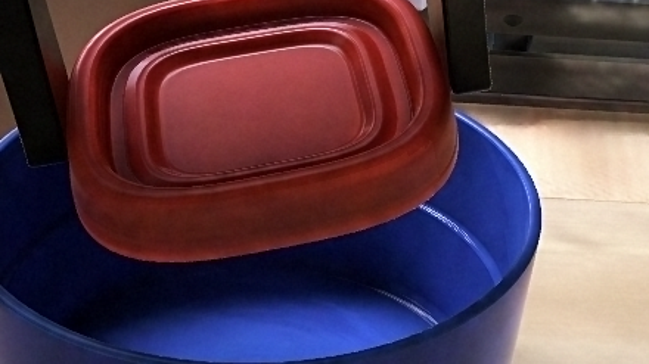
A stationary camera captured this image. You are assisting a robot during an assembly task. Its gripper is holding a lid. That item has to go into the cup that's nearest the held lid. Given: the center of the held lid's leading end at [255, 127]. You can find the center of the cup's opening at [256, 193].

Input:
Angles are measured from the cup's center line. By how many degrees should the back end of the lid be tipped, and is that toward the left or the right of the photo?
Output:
8.4°, toward the right.
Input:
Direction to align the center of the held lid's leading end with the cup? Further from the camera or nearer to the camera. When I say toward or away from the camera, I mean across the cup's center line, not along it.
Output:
Further
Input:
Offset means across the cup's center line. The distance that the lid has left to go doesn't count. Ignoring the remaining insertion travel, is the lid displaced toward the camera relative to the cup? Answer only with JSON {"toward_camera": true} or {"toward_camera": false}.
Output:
{"toward_camera": true}
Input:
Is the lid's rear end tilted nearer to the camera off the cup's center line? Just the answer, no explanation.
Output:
Yes
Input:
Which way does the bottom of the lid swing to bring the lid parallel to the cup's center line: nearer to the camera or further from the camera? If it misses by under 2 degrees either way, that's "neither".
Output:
Nearer
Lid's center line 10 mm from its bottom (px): [247, 82]
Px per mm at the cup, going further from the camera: 2.8
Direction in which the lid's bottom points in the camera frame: [0.07, 0.81, 0.58]
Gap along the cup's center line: 14.9 mm
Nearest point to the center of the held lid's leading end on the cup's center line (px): [256, 124]
